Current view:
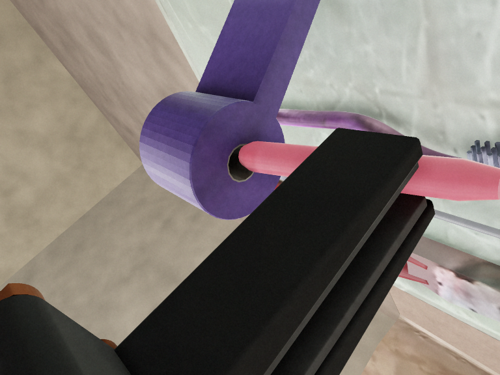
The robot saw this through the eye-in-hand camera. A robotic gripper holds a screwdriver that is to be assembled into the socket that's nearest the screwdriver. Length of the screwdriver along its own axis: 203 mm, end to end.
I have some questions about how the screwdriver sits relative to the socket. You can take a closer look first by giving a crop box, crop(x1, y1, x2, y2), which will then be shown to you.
crop(190, 100, 290, 200)
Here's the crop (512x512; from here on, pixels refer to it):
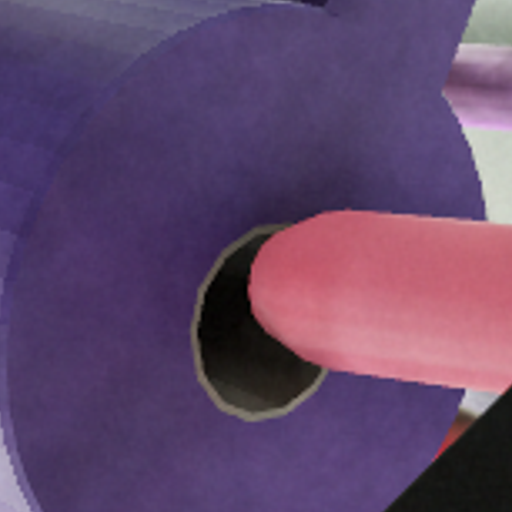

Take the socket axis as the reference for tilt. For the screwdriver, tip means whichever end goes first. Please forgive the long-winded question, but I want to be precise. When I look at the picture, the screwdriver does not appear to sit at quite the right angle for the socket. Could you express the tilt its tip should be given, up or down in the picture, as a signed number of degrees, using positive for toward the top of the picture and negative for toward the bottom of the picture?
+8°

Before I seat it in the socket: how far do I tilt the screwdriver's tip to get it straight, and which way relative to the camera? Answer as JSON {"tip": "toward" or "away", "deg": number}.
{"tip": "away", "deg": 3}

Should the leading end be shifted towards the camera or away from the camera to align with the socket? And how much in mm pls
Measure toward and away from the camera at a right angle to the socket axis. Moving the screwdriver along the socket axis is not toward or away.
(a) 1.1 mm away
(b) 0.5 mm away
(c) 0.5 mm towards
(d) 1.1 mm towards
a

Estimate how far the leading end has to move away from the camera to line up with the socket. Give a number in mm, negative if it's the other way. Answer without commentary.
1.1

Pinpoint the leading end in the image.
(287, 283)

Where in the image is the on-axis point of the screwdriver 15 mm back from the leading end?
(466, 307)

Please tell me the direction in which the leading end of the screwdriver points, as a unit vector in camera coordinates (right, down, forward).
[-0.71, -0.15, 0.68]

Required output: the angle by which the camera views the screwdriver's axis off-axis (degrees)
45°

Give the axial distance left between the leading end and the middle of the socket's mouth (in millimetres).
1.4 mm

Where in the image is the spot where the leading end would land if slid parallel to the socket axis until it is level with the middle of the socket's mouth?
(273, 278)

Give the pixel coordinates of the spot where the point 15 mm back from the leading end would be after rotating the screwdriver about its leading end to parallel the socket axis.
(448, 337)
